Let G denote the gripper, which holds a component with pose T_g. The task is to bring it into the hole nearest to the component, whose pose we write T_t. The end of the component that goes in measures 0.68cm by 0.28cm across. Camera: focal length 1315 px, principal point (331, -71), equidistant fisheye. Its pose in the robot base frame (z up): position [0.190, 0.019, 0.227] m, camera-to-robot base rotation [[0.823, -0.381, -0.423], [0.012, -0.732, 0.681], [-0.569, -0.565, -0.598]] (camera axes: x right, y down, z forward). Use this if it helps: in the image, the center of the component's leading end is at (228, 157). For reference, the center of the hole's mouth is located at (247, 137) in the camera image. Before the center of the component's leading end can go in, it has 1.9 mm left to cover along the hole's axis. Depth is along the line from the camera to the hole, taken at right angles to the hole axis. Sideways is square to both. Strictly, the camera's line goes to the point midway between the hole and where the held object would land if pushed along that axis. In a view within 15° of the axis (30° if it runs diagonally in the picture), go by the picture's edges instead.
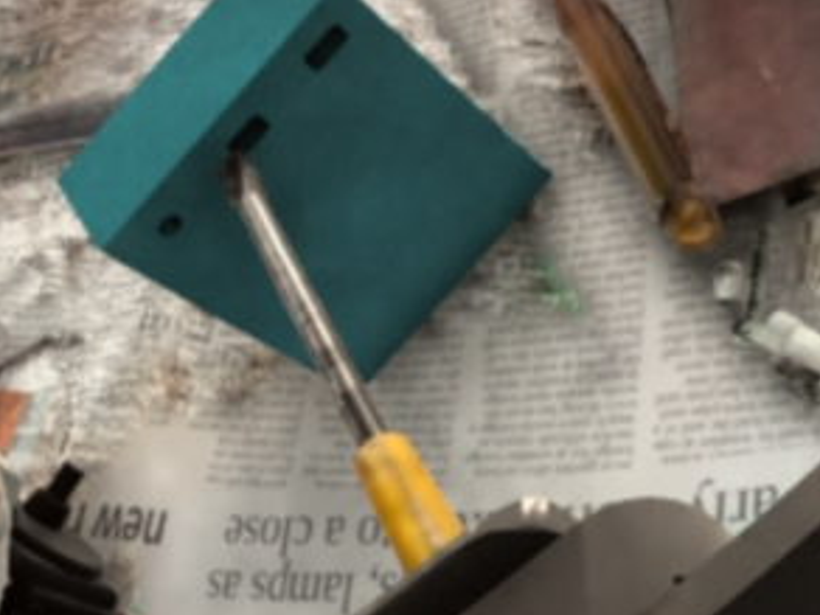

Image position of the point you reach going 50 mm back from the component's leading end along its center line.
(334, 343)
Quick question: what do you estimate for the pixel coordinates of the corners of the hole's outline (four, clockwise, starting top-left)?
(255, 112), (273, 125), (239, 163), (221, 150)
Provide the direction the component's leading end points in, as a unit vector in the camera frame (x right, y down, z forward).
[-0.37, -0.43, 0.82]
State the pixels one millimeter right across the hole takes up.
5.5
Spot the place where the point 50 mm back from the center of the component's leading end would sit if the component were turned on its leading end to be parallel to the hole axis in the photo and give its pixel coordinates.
(369, 320)
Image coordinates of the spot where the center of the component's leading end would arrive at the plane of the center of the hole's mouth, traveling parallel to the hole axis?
(224, 152)
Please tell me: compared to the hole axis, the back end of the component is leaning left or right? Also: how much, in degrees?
Left, 7°
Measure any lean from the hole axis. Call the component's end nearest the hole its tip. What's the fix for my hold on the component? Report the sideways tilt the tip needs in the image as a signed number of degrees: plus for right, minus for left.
-7°
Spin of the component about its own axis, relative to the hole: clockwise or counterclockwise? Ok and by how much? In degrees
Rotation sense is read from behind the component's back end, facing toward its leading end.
Clockwise, 7°
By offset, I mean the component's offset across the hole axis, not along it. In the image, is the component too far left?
Yes
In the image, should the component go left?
No
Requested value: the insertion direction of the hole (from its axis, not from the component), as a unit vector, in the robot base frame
[-0.60, 0.80, 0.00]
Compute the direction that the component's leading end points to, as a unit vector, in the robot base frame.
[-0.49, 0.87, -0.04]
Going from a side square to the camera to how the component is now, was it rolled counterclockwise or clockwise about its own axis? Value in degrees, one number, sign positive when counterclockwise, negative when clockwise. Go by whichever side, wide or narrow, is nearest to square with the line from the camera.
+12
